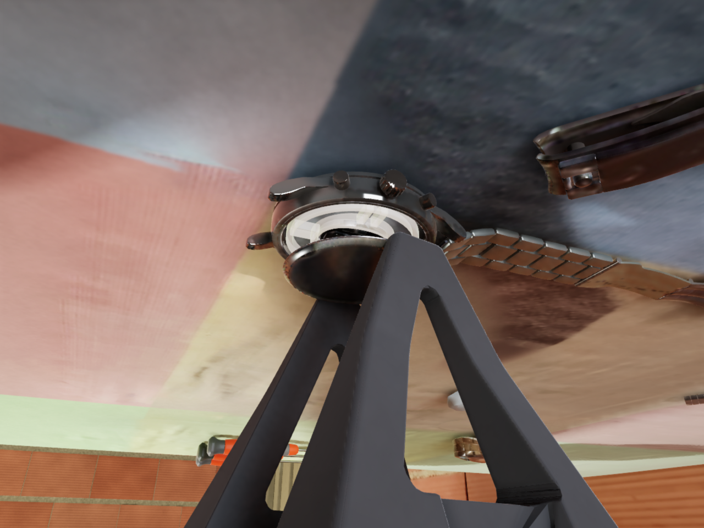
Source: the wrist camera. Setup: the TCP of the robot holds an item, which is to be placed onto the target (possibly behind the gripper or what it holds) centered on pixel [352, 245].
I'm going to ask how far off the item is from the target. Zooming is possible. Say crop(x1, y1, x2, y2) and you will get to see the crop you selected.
crop(180, 140, 460, 420)
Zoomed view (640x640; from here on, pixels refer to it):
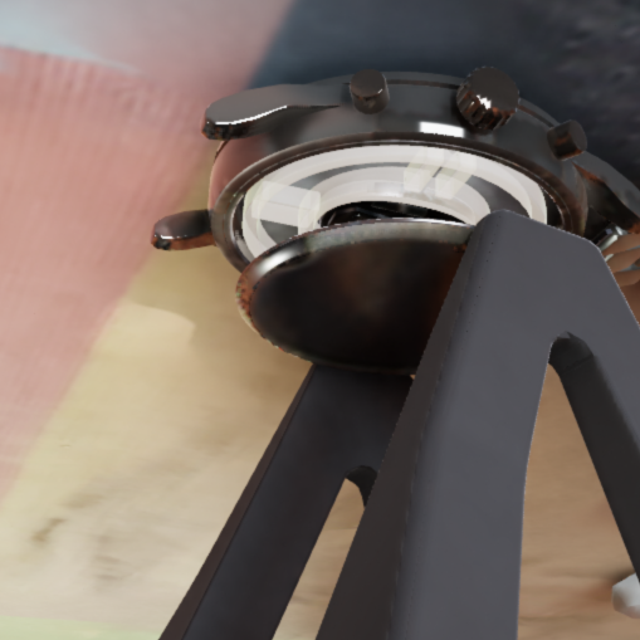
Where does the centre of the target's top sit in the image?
(394, 240)
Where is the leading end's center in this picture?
(402, 296)
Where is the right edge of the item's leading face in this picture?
(566, 296)
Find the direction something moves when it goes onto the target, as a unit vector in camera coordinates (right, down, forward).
[0.01, -0.89, 0.46]
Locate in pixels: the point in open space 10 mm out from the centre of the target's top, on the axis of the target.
(393, 316)
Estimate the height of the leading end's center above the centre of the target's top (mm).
5.5 mm
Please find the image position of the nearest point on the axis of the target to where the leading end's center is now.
(393, 281)
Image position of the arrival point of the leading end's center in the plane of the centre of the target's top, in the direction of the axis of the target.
(402, 255)
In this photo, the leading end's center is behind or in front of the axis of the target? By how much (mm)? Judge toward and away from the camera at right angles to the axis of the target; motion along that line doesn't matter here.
behind, 3.8 mm
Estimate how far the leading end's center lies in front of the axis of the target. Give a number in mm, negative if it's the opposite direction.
-3.8
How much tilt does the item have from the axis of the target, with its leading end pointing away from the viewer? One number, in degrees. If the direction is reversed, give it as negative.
0
